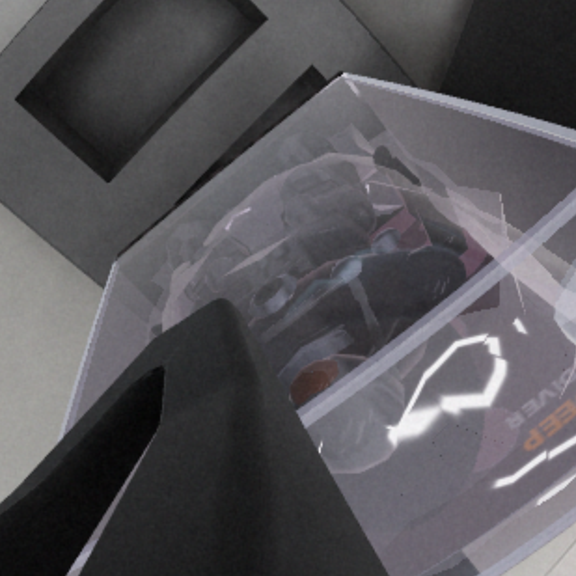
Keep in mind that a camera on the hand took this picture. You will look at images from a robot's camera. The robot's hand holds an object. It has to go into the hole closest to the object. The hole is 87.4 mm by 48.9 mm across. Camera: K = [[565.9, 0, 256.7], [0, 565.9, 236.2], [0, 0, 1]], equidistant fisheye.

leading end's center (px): [273, 223]
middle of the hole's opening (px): [275, 186]
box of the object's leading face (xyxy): [114, 71, 426, 356]
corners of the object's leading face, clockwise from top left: [114, 256], [339, 71], [426, 191], [215, 356]
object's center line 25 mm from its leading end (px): [287, 253]
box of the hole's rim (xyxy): [154, 64, 390, 299]
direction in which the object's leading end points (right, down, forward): [-0.11, -0.33, 0.94]
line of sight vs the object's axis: 20°
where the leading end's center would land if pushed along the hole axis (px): [242, 180]
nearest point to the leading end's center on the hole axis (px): [316, 230]
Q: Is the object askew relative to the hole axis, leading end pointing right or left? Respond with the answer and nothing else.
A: right
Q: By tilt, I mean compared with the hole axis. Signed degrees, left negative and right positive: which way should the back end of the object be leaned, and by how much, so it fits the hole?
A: +4°
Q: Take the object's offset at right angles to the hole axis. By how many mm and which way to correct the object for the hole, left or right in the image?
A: 13 mm right
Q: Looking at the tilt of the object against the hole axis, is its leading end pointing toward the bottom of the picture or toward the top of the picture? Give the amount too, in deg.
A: up, 1°
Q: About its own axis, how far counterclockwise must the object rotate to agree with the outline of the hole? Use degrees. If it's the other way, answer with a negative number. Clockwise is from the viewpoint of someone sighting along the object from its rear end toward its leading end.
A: 6
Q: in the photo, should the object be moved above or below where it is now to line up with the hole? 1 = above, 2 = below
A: 2
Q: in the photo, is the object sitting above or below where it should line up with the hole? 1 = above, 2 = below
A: 1
